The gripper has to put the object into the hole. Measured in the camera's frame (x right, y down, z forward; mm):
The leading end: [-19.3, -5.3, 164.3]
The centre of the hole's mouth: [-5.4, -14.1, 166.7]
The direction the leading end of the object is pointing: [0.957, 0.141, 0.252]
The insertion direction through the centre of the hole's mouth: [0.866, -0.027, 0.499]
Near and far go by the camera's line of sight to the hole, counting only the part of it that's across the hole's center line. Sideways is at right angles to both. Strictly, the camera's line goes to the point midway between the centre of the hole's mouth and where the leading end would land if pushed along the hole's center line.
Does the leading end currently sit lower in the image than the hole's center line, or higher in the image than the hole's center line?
lower

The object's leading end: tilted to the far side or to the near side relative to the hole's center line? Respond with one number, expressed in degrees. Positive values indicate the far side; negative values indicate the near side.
-16

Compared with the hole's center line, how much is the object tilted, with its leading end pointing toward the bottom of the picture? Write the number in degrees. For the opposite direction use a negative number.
+9

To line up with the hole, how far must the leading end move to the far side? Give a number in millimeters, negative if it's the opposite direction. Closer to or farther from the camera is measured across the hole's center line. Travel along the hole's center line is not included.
-4
